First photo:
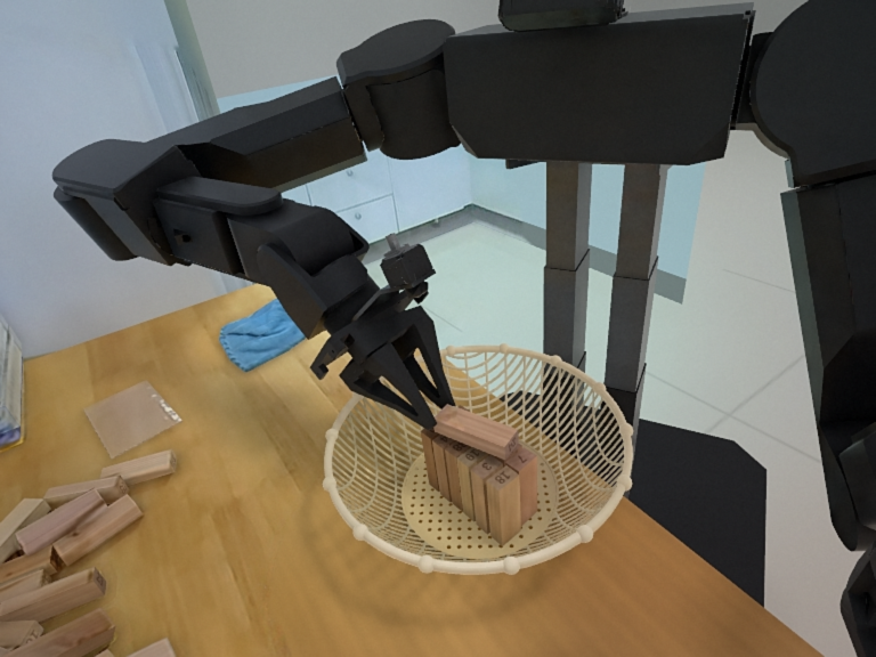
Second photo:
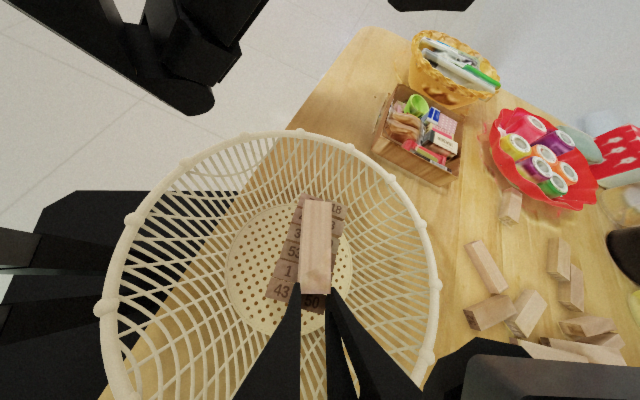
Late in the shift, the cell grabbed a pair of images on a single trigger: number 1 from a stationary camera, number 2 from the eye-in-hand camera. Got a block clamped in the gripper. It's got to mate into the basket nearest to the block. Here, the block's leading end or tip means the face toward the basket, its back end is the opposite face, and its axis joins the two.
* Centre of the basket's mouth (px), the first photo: (473, 430)
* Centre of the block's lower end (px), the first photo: (475, 436)
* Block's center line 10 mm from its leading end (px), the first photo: (474, 427)
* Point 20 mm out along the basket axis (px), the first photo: (471, 411)
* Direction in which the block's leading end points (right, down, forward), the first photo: [0.12, 0.84, 0.53]
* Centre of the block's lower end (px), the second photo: (313, 245)
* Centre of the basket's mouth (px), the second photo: (302, 255)
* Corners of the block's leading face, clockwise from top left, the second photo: (302, 204), (327, 207), (325, 292), (296, 292)
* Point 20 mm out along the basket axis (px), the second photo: (306, 252)
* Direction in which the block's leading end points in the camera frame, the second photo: [-0.22, 0.35, 0.91]
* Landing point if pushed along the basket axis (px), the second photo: (312, 246)
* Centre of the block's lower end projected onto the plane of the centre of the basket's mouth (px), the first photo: (475, 439)

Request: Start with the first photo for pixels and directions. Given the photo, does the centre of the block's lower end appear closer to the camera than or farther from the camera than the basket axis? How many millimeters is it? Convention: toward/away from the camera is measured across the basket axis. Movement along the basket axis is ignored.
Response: 11 mm closer

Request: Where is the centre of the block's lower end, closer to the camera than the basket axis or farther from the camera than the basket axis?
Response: Closer

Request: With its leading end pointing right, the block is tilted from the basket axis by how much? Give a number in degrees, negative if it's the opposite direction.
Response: 1

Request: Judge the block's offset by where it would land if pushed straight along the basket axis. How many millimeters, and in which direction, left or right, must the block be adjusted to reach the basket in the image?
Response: 1 mm, left

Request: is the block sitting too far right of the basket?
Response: yes
